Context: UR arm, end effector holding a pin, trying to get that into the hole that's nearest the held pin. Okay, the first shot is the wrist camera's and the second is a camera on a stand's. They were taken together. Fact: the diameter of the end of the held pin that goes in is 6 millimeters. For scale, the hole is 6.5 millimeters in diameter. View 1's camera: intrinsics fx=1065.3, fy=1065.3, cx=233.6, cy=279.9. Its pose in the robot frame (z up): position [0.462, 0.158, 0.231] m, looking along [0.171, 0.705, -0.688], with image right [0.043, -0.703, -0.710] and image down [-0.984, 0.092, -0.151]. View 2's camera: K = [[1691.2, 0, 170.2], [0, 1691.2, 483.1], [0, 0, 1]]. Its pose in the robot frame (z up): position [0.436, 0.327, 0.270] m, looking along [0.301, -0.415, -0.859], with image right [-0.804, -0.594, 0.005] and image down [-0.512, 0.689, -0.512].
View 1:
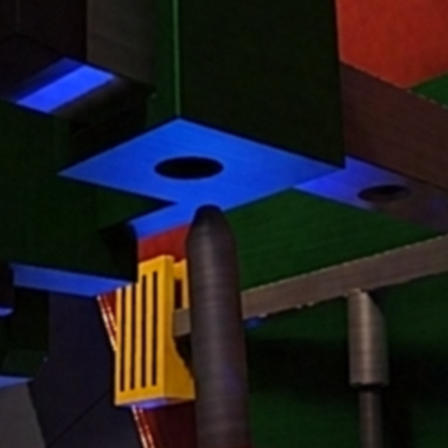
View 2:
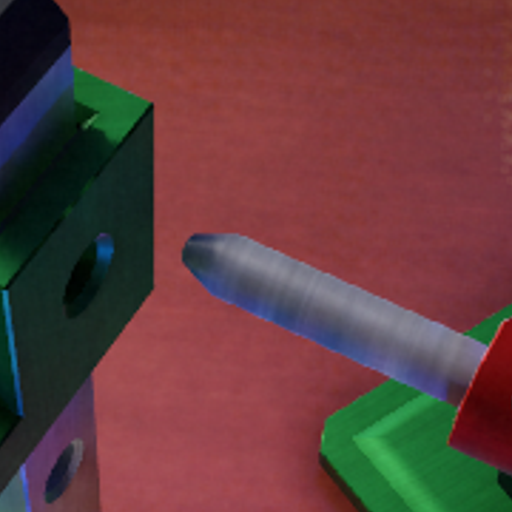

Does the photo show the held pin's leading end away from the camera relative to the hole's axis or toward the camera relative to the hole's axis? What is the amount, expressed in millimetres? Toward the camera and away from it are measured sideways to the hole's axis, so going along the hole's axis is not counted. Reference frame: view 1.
6.1 mm toward
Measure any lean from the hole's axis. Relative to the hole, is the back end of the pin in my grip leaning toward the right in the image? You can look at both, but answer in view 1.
Yes
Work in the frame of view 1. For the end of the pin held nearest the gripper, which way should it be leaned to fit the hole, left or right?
left
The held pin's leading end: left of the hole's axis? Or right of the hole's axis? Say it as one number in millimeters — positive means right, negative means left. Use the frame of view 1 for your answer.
2.2
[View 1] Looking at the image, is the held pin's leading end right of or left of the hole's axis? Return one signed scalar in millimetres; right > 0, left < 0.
2.2
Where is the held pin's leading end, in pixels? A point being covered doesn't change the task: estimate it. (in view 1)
(208, 207)
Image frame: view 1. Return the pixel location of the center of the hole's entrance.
(188, 166)
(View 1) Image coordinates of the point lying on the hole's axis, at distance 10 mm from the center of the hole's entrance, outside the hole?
(191, 245)
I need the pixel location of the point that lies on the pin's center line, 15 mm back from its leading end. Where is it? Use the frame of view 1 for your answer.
(217, 333)
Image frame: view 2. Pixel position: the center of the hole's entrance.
(85, 275)
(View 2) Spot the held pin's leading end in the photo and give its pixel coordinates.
(186, 247)
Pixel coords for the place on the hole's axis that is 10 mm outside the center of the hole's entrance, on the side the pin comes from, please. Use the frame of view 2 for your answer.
(179, 322)
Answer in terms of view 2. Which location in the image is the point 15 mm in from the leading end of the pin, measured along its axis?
(334, 314)
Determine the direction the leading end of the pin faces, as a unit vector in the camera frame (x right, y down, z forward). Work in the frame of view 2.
[-0.88, -0.43, 0.22]
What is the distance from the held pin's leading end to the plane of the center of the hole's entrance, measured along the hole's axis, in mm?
7.1
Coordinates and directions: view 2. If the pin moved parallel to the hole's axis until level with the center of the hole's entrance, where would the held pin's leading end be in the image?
(119, 214)
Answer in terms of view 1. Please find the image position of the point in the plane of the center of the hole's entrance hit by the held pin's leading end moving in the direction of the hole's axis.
(206, 149)
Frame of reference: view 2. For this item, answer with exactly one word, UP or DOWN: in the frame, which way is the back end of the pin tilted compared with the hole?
UP
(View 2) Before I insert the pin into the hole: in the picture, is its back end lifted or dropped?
Lifted
